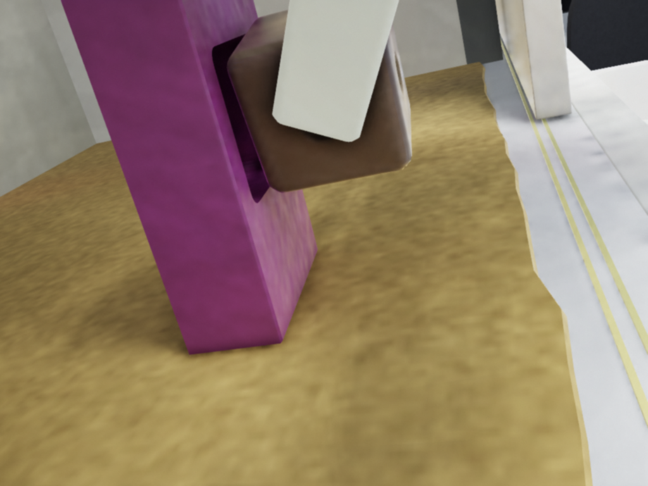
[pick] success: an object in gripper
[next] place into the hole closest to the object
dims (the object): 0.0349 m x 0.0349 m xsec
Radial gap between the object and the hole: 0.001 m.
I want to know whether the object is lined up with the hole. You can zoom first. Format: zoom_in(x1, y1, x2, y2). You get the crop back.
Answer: zoom_in(150, 0, 520, 370)
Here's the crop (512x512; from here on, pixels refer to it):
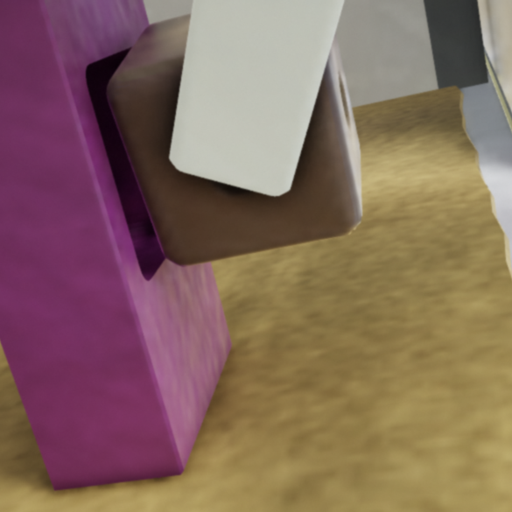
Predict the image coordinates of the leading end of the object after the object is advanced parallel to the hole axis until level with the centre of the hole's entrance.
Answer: (139, 148)
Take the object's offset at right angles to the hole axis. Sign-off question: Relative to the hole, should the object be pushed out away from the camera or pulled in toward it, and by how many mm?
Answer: Out away from the camera, 1 mm
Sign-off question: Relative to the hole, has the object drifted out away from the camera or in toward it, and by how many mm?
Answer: In toward the camera, 1 mm
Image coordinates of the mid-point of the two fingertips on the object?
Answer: (246, 139)
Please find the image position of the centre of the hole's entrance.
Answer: (143, 157)
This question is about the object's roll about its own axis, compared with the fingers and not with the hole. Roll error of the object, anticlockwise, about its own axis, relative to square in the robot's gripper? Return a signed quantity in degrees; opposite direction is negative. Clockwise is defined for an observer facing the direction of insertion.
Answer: 3.9
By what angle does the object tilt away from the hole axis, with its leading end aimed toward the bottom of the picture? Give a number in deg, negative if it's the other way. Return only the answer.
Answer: 0.8
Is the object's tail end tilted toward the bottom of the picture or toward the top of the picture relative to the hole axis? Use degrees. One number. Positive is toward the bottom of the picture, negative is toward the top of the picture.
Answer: -0.8
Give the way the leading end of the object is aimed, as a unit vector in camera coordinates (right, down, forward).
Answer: [-0.96, 0.17, 0.23]
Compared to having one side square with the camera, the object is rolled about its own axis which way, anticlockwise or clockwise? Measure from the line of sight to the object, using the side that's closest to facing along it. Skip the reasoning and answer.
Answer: Anticlockwise
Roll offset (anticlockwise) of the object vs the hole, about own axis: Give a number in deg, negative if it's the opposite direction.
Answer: 10.7
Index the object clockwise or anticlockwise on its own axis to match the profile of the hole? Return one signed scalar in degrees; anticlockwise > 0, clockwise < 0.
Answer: -10.7
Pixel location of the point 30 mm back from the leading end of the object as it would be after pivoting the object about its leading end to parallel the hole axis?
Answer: (316, 110)
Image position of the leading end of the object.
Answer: (152, 145)
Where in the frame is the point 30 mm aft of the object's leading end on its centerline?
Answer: (316, 108)
